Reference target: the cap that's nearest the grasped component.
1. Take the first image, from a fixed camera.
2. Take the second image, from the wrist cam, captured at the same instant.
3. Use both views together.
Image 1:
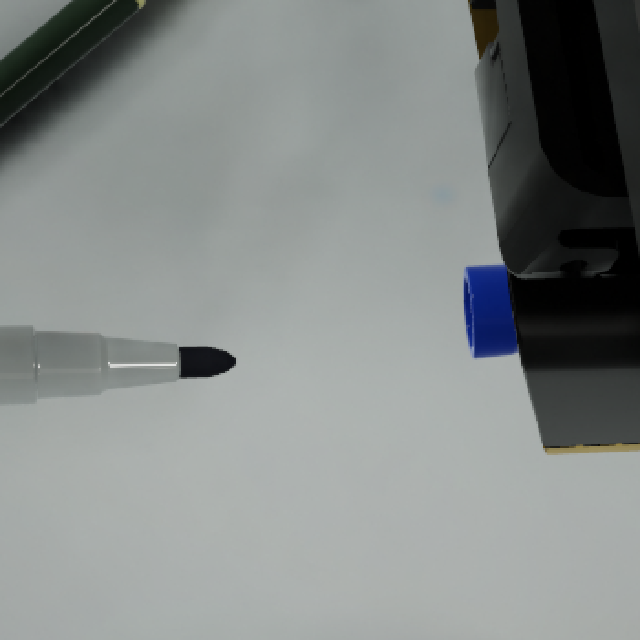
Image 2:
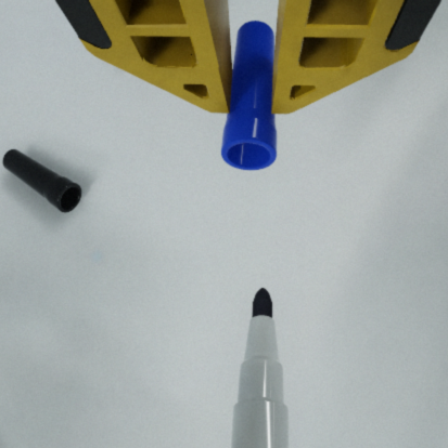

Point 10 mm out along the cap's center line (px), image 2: [246, 193]
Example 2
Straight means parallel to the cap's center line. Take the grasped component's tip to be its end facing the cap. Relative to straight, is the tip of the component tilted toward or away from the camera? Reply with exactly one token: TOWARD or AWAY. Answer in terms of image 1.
AWAY
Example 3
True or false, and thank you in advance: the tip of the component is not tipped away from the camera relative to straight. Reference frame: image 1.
False
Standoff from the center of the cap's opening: 35.1 mm
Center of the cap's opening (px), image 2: [248, 156]
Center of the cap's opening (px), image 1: [468, 313]
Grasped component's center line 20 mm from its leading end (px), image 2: [261, 367]
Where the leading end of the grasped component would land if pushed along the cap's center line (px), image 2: [269, 151]
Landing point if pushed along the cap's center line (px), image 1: [472, 338]
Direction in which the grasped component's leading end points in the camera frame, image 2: [0.04, -0.89, 0.45]
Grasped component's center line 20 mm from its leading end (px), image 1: [99, 363]
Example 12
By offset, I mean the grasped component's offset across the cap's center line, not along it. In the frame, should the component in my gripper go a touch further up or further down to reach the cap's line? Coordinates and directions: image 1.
up
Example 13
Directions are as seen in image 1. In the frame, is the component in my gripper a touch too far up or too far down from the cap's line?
down
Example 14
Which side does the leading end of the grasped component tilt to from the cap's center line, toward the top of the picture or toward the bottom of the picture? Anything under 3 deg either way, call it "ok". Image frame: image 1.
Down
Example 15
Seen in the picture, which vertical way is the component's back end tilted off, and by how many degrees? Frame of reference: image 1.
Up, 4°
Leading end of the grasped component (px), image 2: [262, 288]
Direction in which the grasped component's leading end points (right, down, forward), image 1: [0.97, -0.04, 0.22]
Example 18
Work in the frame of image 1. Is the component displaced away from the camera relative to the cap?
No
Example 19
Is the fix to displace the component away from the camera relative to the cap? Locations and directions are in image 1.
Yes
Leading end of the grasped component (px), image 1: [235, 361]
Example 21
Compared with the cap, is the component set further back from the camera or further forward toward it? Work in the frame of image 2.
Further forward
